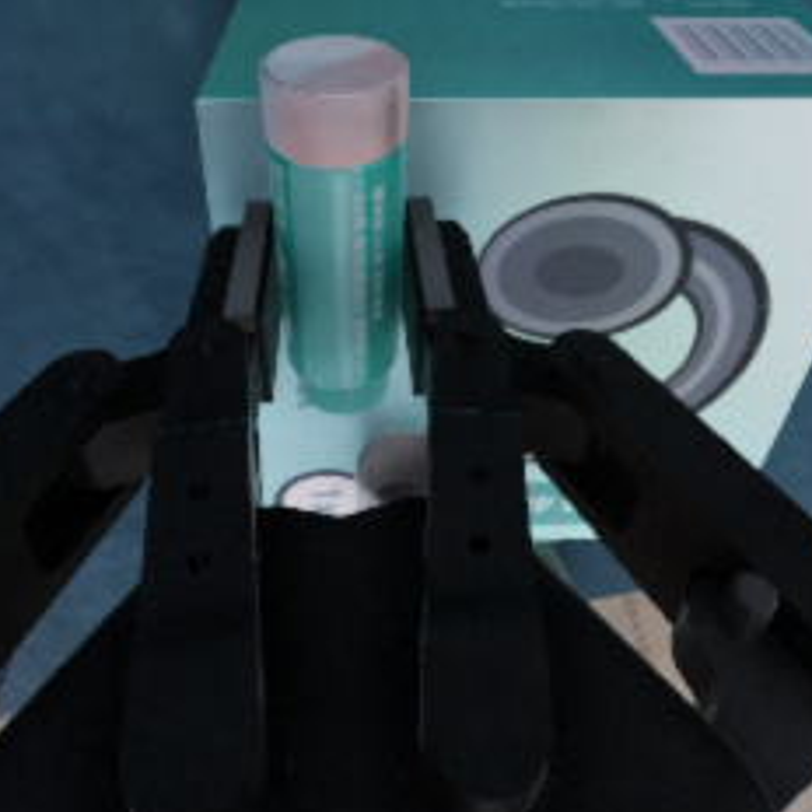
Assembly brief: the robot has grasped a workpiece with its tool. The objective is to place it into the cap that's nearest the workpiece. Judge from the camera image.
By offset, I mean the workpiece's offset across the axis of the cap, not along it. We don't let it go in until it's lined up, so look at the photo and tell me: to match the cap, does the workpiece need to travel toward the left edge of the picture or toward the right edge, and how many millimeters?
Toward the right edge, 14.9 mm
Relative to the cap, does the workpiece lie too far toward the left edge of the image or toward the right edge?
It lies too far toward the left edge.
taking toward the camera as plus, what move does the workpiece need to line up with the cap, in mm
-2.8 mm
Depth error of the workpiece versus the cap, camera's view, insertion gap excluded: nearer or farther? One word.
nearer
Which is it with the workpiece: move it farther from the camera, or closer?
Move it farther from the camera, 2.8 mm.
